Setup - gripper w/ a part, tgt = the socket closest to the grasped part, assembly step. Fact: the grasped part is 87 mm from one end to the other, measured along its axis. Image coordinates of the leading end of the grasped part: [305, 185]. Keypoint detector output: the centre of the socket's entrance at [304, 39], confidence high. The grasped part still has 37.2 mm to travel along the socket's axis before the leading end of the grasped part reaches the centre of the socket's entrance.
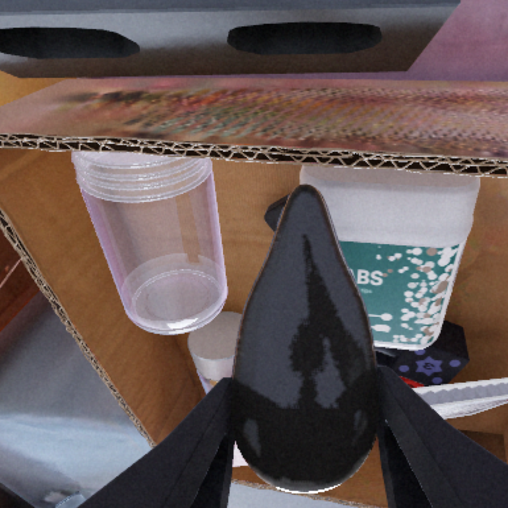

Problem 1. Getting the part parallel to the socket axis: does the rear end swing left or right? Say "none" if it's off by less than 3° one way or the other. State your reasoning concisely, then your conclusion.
Leading end at [305, 185]
50 mm back along its center line: [305, 357]
If it were straight, that would be at [307, 346]
The difference has a component of 2.6 px left
At about 3.31 px/mm, that's 2.6 / 3.31 = 0.8 mm
Its rear end leans asin(0.8 / 50) = 1° that way, so its leading end points right
Answer: none
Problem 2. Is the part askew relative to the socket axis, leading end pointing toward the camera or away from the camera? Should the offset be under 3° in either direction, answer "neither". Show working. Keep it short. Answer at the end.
If it were straight, the part would be seen about 88° from end-on
It's seen about 70° from end-on
Its rear end leans 88 - 70 = 18° toward the camera, so its leading end points away from the camera
Answer: Away
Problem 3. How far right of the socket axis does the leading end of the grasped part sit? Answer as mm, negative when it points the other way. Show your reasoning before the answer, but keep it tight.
Leading end at [305, 185], socket at [304, 39]
Gap along the axis ≈ 37.2 mm
Pushed straight in, it lands at [303, 44]
Its miss has a component of 1.0 px left
Scale that way ≈ 3.72 px/mm
Offset = 1.0 / 3.72 = 0.3 mm
Answer: -0.3
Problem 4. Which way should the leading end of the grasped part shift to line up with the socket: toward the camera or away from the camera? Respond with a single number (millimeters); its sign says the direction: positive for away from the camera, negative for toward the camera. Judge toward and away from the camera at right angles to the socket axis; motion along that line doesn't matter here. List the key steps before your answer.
Leading end at [305, 185], socket at [304, 39]
Gap along the axis ≈ 37.2 mm
Pushed straight in, it lands at [303, 44]
Its miss has a component of 4.9 px away from the camera
Scale that way ≈ 1.36 px/mm
Offset = 4.9 / 1.36 = 3.6 mm
Answer: -3.6
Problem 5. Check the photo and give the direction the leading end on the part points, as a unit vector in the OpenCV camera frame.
[0.00, -1.00, 0.09]
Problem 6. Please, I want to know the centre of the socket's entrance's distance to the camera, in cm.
12.9 cm
